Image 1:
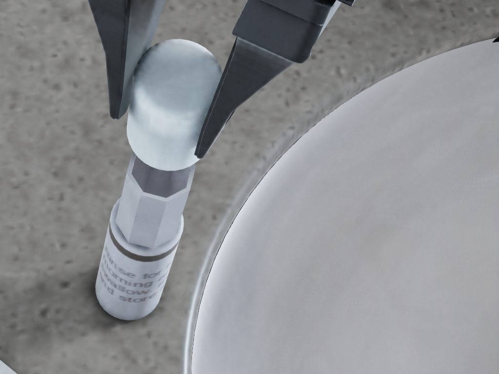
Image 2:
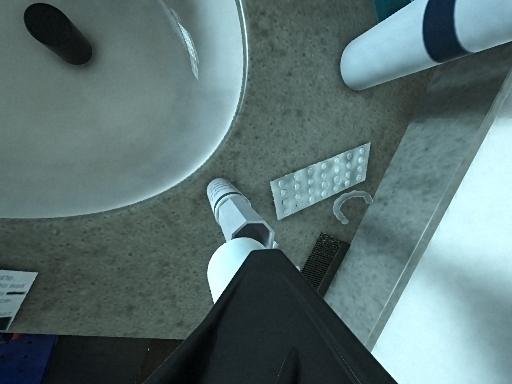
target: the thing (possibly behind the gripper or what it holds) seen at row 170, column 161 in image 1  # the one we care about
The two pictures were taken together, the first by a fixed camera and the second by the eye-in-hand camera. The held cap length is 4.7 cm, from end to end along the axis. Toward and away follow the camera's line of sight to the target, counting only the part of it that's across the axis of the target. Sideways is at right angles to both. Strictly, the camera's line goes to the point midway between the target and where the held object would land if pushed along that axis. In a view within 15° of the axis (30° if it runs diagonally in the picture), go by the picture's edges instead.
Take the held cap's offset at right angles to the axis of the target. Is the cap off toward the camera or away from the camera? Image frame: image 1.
away from the camera

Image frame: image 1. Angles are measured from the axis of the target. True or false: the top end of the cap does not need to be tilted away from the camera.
False

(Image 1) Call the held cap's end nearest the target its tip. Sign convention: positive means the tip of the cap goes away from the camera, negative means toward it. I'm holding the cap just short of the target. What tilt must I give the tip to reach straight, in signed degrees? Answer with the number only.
-4

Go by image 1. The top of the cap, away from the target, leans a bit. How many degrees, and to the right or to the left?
2° to the left
